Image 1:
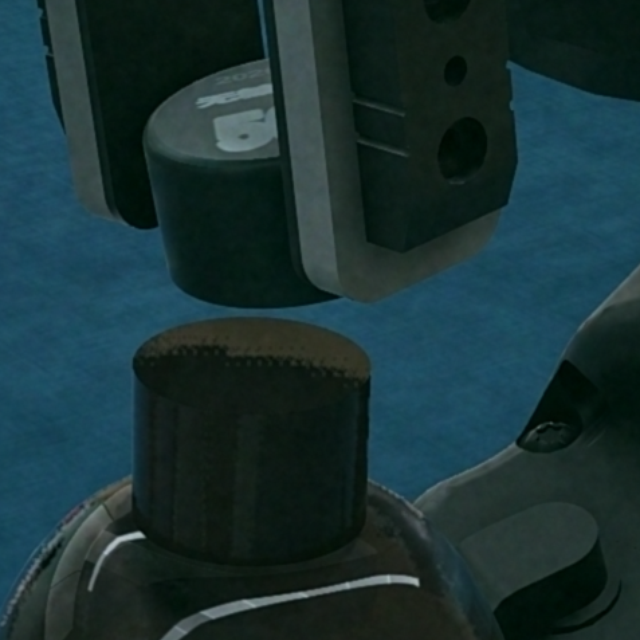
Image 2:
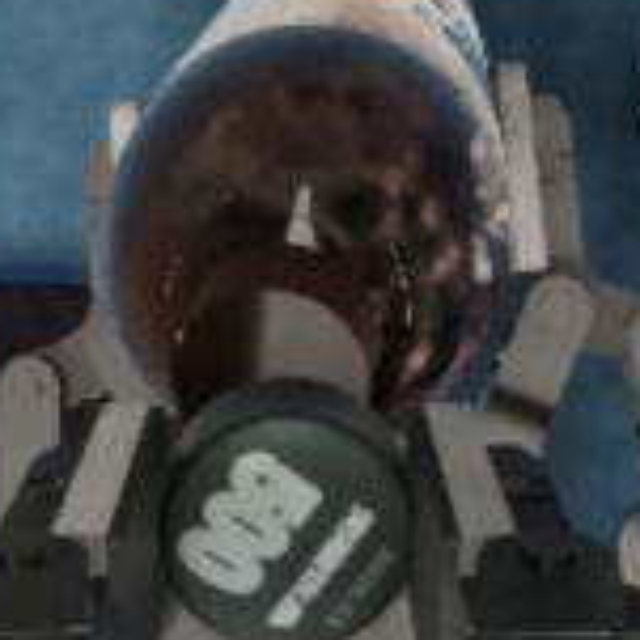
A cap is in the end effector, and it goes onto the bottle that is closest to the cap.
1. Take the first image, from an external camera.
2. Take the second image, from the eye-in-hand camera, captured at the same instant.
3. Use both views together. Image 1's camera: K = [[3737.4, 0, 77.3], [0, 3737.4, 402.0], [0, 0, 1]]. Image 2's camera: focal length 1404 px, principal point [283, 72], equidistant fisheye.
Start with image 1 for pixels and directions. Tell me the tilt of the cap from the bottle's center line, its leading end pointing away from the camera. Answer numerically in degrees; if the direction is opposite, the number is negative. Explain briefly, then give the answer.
If it were straight, the cap would be seen about 67° from end-on
It's seen about 65° from end-on
Its back end leans 67 - 65 = 2° towards the camera, so its leading end points away from the camera
Final answer: 2

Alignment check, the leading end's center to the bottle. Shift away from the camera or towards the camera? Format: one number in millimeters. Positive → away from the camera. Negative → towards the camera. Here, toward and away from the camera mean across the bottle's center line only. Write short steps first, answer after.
Image 1: leading end at [303, 246], bottle at [251, 363]
Image 2: leading end at [287, 490], bottle at [269, 382]
Let g be the gap along the axis, d the offset away from image 1's camera, and s the offset to the right in image 1
s ≈ 5.1 mm
In image 1 it looks 11.9 mm out along the axis: 0.91 g + 0.42 d = 11.9
In image 2 it looks 5.3 mm across the axis (right is positive): 0.88 d - 0.47 s = 5.3
Solving: g = 9.0 mm, d = 8.7 mm
Final answer: -8.7

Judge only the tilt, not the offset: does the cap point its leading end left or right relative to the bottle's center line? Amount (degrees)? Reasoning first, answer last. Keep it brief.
Leading end at [303, 246]
10 mm back along its center line: [287, 157]
If it were straight, that would be at [305, 154]
The difference has a component of 17.4 px left
At about 9.97 px/mm, that's 17.4 / 9.97 = 1.7 mm
Its back end leans asin(1.7 / 10) = 10° that way, so its leading end points right
Final answer: 10 degrees right
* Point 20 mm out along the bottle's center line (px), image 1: [253, 178]
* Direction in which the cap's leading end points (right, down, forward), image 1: [0.19, 0.88, 0.44]
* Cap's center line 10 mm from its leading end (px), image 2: [287, 521]
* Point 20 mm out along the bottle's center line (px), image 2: [248, 460]
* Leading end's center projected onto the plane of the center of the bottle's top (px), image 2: [295, 454]
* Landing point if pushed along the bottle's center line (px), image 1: [302, 328]
